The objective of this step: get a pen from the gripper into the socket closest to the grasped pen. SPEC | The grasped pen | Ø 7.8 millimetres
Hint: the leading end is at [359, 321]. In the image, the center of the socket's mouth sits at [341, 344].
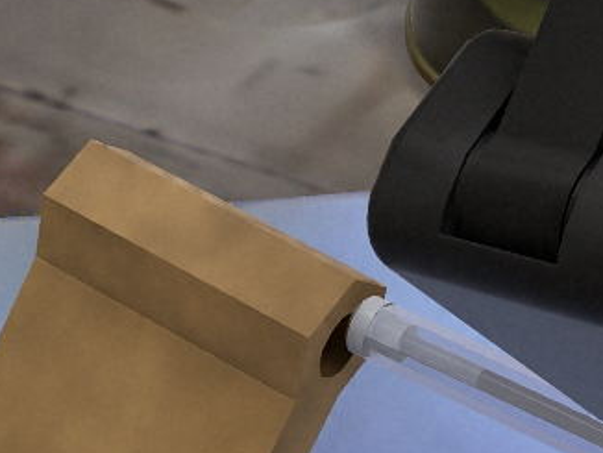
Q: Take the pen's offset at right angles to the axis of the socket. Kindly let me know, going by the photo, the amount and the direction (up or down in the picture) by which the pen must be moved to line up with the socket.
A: Down, 3.6 mm

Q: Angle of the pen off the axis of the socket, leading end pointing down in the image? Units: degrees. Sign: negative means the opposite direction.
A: 3
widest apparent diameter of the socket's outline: 75 px
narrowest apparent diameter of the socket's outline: 30 px
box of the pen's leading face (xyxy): [342, 293, 376, 349]
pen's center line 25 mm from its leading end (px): [531, 401]
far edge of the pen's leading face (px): [370, 327]
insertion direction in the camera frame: [-0.76, -0.43, 0.49]

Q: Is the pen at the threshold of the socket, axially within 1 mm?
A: yes
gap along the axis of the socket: 0.6 mm
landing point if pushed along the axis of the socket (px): [355, 319]
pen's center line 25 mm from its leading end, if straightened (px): [526, 411]
